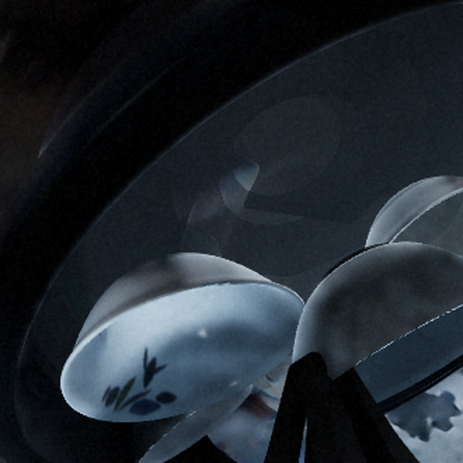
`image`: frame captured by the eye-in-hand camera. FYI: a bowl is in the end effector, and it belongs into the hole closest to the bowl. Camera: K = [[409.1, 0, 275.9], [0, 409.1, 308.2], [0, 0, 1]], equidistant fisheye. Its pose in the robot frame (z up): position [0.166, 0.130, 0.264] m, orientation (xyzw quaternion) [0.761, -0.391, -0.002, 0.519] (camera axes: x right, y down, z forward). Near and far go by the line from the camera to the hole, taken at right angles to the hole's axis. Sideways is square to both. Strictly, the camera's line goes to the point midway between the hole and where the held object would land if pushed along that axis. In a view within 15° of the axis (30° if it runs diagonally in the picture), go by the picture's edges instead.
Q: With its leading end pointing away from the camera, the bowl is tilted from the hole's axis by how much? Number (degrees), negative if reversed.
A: -2

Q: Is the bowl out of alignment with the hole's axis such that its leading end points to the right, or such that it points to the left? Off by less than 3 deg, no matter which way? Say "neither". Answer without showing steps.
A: neither

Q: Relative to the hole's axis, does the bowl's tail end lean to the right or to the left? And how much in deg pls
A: left, 2 deg

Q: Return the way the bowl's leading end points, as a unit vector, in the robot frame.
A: [0.05, 0.02, -1.00]

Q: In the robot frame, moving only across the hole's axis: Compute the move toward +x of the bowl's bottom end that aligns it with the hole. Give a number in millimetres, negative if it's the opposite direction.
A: 7.9

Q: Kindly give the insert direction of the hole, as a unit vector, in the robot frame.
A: [0.00, 0.00, -1.00]

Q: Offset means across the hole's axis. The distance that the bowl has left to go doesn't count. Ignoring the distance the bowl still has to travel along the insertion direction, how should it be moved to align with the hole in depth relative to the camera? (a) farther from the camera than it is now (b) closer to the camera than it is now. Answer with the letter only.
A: b

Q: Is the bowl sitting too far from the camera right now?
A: Yes

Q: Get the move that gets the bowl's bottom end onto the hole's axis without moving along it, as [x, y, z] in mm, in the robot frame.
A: [7.9, 6.7, 0.0]

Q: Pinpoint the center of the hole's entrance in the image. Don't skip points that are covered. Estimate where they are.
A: [298, 165]

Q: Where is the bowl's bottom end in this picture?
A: [359, 274]

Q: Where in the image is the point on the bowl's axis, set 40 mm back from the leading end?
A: [402, 351]

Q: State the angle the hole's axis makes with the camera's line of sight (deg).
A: 47 deg

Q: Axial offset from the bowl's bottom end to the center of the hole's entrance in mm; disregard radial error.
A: 67.5 mm

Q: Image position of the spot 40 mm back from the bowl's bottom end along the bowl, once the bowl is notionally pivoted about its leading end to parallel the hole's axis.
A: [405, 348]

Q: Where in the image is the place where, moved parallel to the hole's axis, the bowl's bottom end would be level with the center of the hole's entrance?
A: [295, 180]
